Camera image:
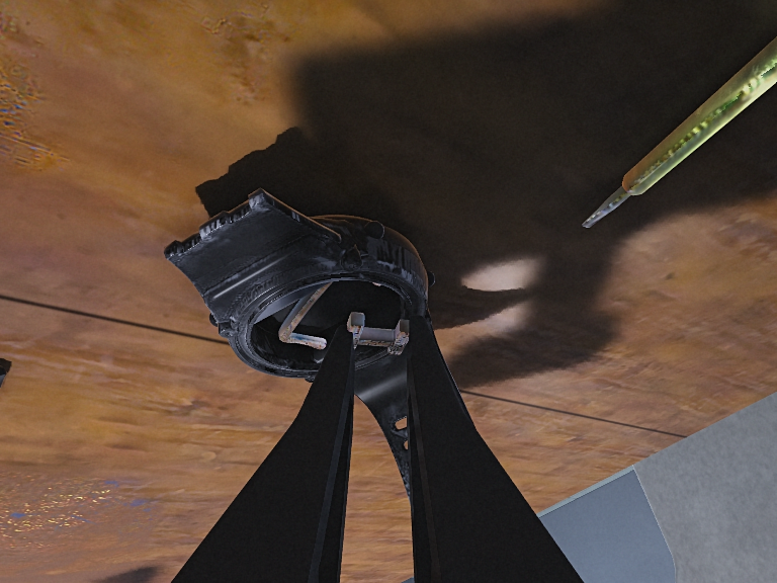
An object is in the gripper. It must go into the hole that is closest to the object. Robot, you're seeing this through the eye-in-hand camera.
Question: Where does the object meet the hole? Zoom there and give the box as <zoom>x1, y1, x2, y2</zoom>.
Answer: <zoom>250, 50, 680, 480</zoom>
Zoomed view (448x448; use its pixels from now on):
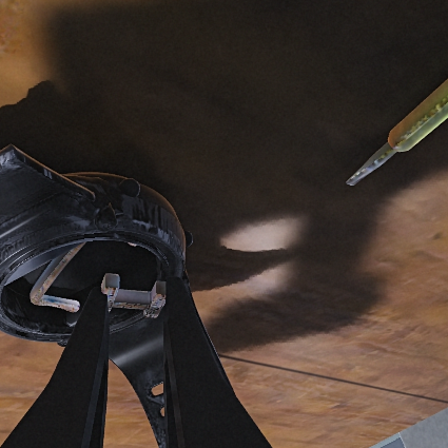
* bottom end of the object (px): (132, 289)
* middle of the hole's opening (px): (84, 290)
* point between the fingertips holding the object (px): (136, 298)
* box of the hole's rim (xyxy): [1, 240, 164, 332]
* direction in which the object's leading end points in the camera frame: [0.01, -0.87, 0.49]
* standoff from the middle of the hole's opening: 3.1 mm
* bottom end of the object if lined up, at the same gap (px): (86, 302)
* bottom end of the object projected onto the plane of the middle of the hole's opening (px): (129, 277)
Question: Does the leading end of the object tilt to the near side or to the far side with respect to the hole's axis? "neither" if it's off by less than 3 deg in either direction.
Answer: near side
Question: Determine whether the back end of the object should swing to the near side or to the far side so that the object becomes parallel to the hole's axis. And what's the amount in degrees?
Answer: near side, 4 deg
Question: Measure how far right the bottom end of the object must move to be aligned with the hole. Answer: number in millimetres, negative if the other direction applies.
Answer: -10.2
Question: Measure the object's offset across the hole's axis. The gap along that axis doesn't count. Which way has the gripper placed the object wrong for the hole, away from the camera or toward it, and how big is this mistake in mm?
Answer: Toward the camera, 0.9 mm.
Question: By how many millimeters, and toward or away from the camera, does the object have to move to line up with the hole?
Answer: 0.9 mm away from the camera.
